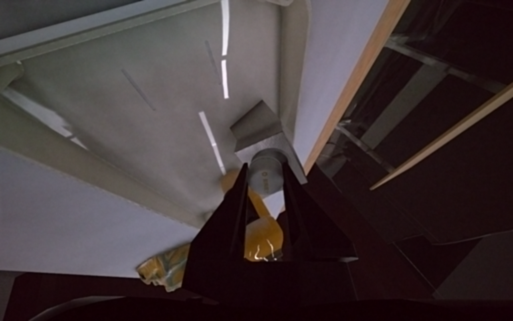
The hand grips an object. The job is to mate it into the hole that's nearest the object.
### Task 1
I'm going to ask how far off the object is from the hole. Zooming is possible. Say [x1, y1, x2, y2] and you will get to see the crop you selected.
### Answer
[210, 100, 310, 200]
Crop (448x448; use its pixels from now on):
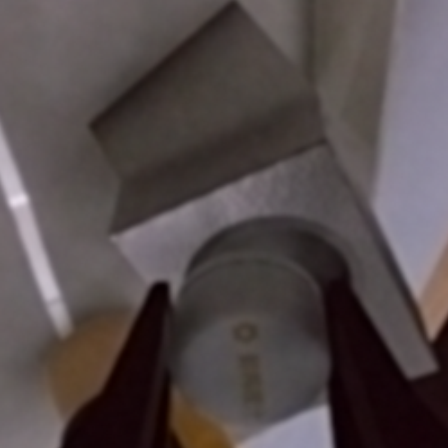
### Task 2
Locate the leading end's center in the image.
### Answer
[247, 313]
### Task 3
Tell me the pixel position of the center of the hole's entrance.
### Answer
[273, 290]
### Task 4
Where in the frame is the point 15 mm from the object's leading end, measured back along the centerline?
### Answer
[249, 359]
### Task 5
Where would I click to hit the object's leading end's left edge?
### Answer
[173, 317]
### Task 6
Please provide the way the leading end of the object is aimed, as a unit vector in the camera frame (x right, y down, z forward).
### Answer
[0.01, -0.54, 0.84]
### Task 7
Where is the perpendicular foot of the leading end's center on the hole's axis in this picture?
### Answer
[277, 339]
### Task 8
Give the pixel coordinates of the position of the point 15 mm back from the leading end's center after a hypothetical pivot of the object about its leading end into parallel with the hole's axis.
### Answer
[248, 365]
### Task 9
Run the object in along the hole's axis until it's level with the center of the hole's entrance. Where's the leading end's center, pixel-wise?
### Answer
[246, 264]
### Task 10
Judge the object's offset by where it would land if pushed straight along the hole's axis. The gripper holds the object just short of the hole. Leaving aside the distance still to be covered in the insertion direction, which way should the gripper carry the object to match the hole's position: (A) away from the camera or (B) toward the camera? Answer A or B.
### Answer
A
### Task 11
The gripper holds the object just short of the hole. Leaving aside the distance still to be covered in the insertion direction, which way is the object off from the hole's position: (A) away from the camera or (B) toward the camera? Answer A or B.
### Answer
B
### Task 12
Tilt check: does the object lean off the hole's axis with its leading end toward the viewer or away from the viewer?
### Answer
Away
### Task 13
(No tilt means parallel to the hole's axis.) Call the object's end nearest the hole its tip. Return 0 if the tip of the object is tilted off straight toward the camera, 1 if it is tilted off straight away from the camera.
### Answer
1
